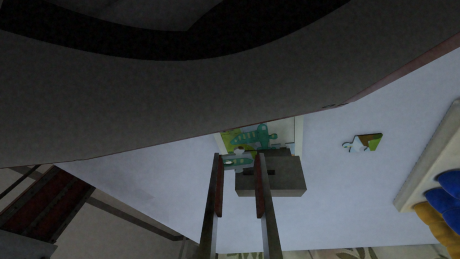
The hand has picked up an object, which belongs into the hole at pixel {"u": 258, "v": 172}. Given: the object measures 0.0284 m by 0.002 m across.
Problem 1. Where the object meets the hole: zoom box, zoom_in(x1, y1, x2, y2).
zoom_in(190, 90, 320, 220)
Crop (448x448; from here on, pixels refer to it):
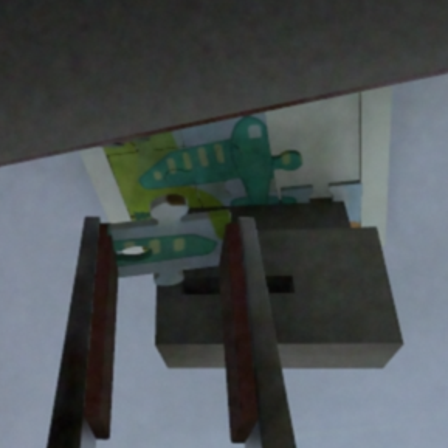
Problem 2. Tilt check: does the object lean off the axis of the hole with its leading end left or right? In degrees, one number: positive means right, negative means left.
-7
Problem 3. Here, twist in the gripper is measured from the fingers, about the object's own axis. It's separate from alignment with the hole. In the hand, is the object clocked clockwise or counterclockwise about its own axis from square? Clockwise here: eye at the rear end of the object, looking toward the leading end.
Counterclockwise
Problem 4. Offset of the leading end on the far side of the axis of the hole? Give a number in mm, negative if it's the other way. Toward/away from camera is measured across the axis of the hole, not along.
3.9
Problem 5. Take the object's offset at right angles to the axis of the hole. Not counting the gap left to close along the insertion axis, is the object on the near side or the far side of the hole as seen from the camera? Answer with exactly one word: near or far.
far
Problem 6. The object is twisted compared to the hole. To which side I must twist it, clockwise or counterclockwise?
Clockwise
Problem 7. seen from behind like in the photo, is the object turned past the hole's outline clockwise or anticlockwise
anticlockwise
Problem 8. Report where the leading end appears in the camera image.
(168, 282)
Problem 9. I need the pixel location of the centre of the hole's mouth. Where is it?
(236, 285)
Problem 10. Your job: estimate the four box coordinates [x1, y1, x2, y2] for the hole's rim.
[180, 275, 294, 295]
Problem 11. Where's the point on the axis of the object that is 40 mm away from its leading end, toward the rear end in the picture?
(168, 217)
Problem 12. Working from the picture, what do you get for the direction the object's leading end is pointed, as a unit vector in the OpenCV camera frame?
[0.04, 0.58, 0.81]
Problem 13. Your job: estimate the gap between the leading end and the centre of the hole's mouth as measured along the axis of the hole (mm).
2.0 mm
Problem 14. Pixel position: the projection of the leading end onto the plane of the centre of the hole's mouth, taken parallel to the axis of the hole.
(169, 284)
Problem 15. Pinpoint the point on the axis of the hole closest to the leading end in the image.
(236, 282)
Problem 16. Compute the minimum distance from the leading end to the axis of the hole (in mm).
19.0 mm
